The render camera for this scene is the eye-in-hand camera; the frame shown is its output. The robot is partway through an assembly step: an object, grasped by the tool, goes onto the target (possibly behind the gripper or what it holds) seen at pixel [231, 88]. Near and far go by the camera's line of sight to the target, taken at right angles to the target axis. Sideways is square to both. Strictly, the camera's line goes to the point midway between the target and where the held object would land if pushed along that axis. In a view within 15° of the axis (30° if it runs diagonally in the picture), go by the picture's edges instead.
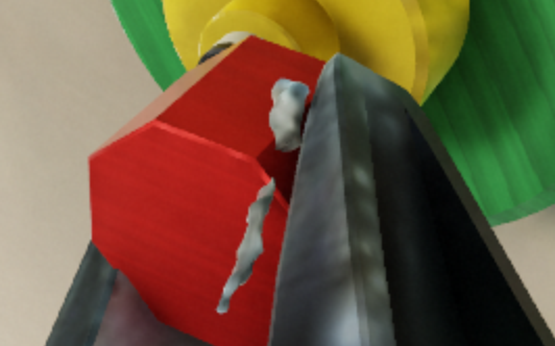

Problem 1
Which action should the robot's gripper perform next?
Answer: Shift the object 7.4 mm left and 8.1 mm farther from the camera. Then push it straight on.
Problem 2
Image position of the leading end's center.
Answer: (290, 148)
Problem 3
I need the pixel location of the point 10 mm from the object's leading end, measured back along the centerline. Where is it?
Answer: (229, 212)
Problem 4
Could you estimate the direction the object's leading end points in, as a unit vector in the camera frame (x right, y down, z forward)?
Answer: [0.42, -0.51, 0.75]
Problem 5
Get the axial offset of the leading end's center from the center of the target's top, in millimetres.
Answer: 8.9 mm
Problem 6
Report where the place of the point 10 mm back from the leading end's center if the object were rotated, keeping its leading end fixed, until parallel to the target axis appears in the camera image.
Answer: (232, 214)
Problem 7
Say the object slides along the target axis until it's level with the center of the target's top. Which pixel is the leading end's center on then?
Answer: (336, 96)
